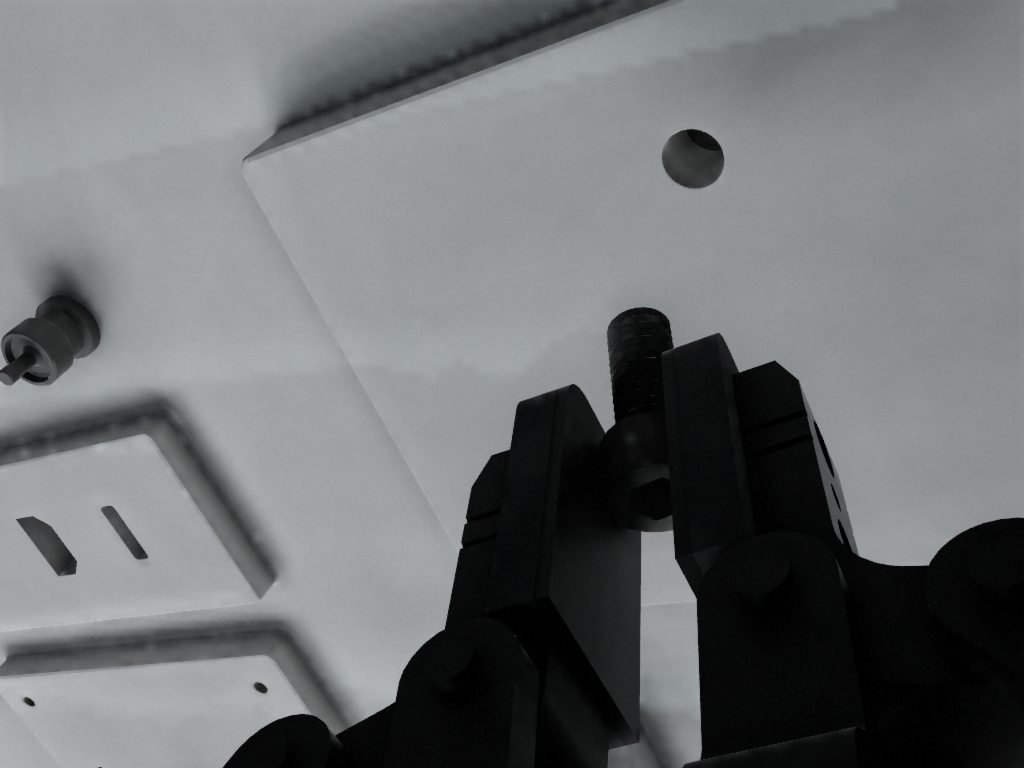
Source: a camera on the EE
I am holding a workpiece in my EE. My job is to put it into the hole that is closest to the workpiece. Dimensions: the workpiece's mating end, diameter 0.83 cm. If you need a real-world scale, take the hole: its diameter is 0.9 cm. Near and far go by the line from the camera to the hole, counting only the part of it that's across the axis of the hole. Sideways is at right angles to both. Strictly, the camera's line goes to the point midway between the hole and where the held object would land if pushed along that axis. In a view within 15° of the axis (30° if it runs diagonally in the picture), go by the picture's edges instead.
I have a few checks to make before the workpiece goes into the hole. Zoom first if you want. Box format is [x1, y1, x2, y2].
[300, 0, 900, 600]
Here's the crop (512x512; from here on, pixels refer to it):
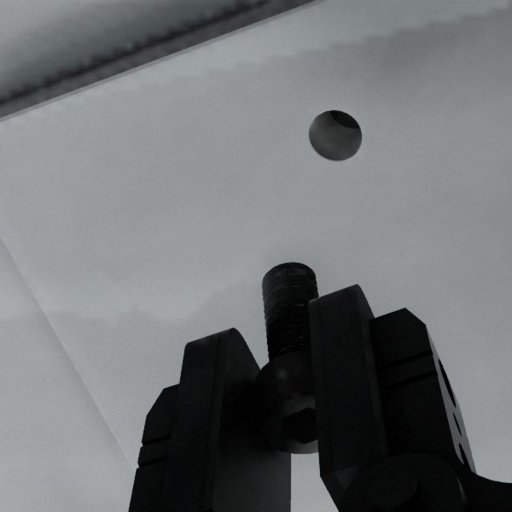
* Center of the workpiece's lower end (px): [288, 280]
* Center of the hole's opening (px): [335, 136]
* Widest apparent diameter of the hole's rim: 53 px
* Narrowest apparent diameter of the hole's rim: 48 px
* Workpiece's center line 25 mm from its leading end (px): [304, 407]
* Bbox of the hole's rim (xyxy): [309, 111, 361, 160]
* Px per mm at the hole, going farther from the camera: 5.4
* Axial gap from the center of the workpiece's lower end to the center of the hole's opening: 30.8 mm
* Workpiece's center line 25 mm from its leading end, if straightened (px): [238, 376]
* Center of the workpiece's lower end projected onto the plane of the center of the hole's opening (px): [335, 189]
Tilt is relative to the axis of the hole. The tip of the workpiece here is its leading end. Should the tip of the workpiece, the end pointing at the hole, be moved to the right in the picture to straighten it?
Yes
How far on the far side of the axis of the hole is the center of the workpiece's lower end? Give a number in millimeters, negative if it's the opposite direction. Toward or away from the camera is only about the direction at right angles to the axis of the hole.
9.1
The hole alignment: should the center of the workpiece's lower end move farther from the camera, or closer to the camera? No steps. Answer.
Closer
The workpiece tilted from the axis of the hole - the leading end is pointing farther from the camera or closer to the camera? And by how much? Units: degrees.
Closer, 2°
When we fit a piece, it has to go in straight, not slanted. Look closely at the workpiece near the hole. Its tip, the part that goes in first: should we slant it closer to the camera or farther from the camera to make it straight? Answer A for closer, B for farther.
B
